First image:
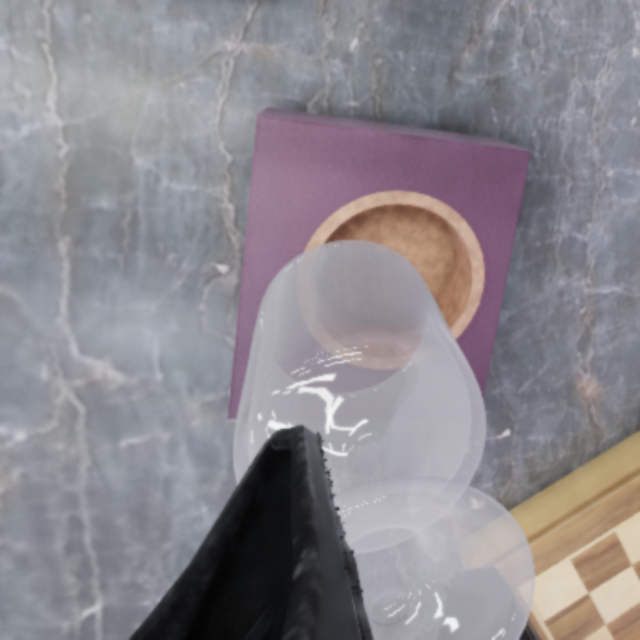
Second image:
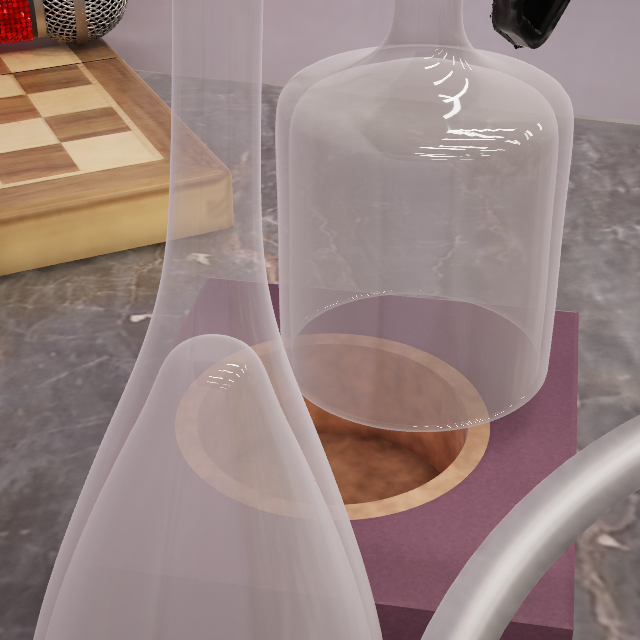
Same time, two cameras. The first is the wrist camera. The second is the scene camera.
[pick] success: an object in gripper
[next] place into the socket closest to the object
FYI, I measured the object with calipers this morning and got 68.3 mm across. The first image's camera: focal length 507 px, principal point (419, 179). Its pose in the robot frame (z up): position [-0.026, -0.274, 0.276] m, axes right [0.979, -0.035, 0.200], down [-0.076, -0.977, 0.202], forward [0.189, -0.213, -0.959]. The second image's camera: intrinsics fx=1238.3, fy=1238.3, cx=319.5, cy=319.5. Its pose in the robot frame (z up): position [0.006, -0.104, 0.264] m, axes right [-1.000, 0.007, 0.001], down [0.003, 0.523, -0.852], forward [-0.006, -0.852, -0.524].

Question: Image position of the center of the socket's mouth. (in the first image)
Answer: (394, 283)
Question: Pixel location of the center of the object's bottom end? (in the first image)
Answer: (347, 321)
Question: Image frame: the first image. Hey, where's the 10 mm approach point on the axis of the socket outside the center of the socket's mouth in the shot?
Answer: (397, 293)
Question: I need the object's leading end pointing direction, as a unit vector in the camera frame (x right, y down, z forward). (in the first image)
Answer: [-0.21, -0.22, 0.95]
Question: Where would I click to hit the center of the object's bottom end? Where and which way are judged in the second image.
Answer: (413, 356)
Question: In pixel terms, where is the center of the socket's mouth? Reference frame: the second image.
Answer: (332, 416)
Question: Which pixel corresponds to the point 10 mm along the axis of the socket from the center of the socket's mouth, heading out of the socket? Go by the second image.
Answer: (332, 384)
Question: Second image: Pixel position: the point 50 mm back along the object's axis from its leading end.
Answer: (421, 176)
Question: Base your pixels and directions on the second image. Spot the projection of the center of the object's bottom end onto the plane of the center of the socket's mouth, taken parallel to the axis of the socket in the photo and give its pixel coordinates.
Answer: (411, 399)
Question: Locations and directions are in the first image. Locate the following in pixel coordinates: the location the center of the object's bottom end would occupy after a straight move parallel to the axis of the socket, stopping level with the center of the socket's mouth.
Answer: (345, 305)
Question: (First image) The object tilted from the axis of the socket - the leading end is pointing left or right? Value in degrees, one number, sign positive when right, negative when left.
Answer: 0
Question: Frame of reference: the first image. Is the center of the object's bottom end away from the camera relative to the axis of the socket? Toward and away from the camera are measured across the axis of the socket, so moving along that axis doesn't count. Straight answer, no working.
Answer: yes
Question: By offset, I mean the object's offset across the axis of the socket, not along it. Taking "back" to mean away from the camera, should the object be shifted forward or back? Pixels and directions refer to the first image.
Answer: forward
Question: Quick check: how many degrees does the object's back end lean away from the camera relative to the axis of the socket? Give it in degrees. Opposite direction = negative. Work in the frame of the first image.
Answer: 1
